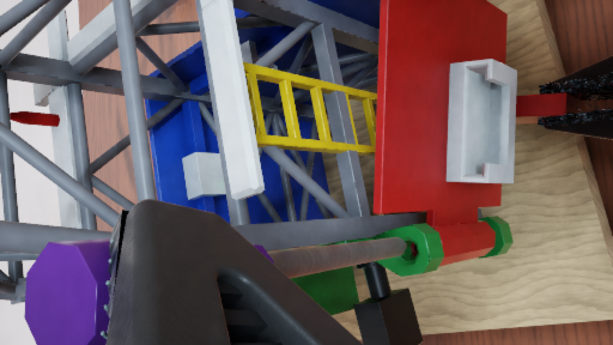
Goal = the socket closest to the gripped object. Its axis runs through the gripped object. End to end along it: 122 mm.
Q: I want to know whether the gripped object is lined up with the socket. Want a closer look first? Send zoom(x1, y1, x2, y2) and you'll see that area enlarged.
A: zoom(340, 180, 460, 300)
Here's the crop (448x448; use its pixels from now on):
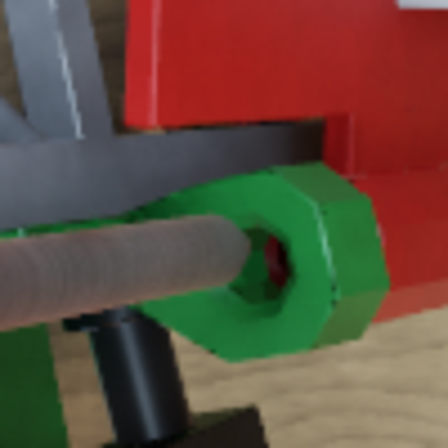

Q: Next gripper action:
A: Swing the gripped object's back end 10 degrees away from the camera, pivoting on its leading end. Shift the gripped object 1.9 mm down in the image and 1.6 mm away from the camera. Then guide it straight in.
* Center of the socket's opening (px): (247, 266)
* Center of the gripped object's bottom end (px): (238, 245)
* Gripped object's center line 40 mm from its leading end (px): (26, 280)
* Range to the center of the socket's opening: 18.2 cm
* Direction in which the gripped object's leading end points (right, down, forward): [0.52, 0.05, 0.85]
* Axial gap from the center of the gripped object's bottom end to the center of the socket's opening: 3.6 mm
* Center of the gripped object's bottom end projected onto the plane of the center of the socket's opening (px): (259, 242)
